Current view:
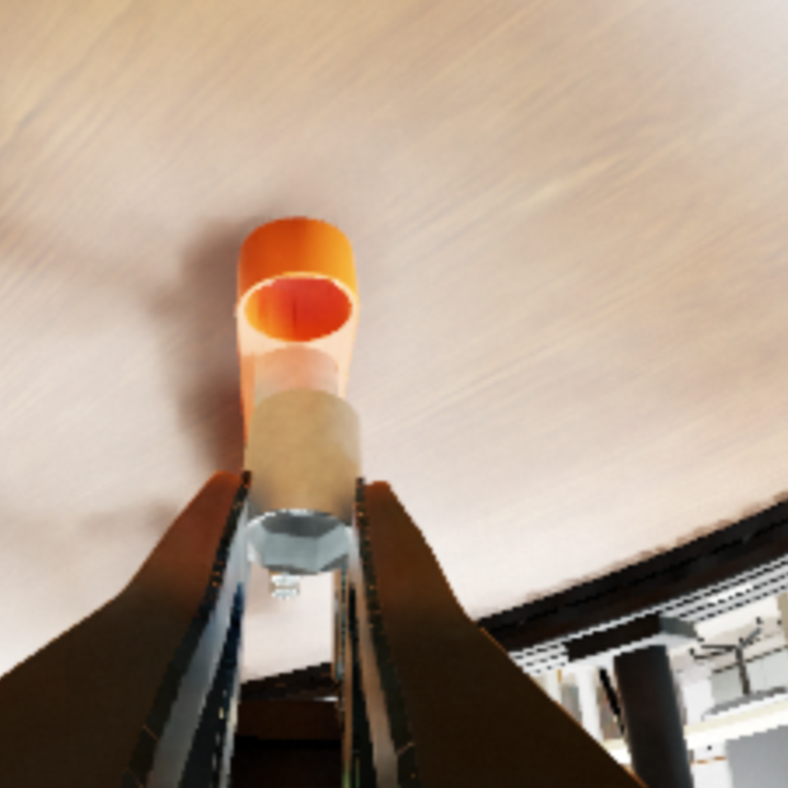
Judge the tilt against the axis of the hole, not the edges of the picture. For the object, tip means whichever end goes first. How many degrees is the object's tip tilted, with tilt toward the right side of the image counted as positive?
3°
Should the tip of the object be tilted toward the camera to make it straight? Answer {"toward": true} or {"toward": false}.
{"toward": true}
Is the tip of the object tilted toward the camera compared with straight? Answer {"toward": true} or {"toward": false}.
{"toward": false}
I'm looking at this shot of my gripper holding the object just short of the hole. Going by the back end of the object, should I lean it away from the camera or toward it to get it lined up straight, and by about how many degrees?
Away from the camera, 14°
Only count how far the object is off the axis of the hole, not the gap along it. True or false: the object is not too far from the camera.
False
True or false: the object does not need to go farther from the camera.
True
